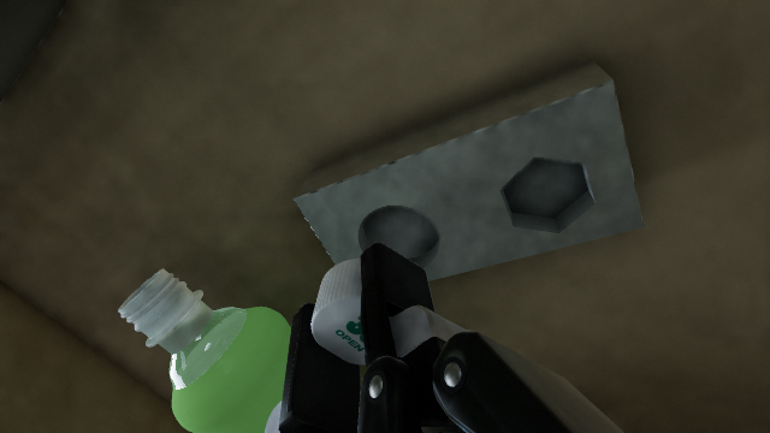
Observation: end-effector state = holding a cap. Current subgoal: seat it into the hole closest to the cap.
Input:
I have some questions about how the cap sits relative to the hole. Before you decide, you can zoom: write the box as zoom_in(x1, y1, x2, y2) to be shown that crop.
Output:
zoom_in(270, 130, 480, 340)
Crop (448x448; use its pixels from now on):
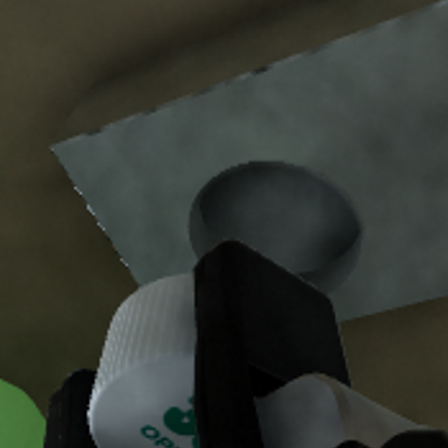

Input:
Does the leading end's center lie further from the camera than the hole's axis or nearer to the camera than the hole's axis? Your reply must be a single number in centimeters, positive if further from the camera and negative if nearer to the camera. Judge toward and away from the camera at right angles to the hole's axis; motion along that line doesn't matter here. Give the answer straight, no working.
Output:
-0.06

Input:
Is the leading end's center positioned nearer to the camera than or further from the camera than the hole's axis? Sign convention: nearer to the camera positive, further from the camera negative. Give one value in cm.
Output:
0.06

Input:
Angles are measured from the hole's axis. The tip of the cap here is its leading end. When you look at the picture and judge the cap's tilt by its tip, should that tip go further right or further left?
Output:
The tip should go further right.

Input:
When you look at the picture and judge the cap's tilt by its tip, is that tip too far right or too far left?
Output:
The tip is too far left.
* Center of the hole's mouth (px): (273, 236)
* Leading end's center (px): (208, 350)
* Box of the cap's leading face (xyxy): [109, 271, 310, 418]
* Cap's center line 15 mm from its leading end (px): (197, 429)
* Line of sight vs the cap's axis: 45°
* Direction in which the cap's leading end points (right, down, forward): [0.07, -0.56, 0.82]
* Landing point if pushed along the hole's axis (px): (244, 225)
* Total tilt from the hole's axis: 6°
